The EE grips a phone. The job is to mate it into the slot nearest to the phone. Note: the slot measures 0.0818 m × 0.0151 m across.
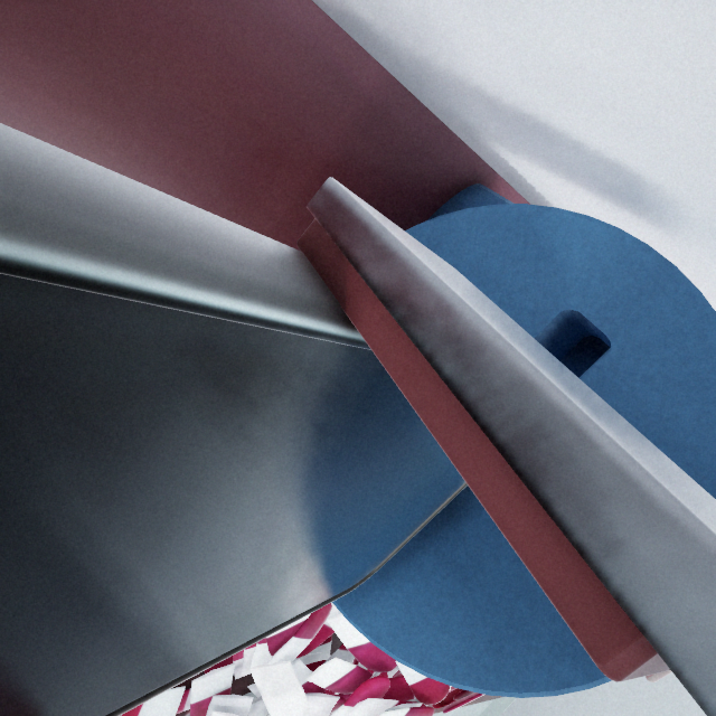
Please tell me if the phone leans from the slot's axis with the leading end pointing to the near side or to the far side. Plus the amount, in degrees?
far side, 0.9°
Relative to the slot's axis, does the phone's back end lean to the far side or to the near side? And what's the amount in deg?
near side, 0.9°
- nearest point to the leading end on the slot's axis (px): (472, 435)
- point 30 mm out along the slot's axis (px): (435, 431)
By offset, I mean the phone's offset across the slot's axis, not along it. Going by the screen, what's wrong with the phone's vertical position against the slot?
It's low
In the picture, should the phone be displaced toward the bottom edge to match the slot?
No
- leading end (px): (444, 474)
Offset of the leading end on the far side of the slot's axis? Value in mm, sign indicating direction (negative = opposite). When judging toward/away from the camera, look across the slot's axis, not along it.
7
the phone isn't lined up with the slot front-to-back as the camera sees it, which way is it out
back, away from the camera
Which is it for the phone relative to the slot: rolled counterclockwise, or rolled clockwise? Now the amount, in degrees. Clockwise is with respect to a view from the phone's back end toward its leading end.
clockwise, 0.5°
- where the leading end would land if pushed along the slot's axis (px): (448, 474)
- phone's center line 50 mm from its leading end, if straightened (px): (355, 478)
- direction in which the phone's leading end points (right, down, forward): [0.45, 0.08, 0.89]
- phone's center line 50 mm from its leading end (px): (358, 496)
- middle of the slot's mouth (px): (476, 436)
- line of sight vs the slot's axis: 17.5°
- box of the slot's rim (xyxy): [356, 303, 614, 559]
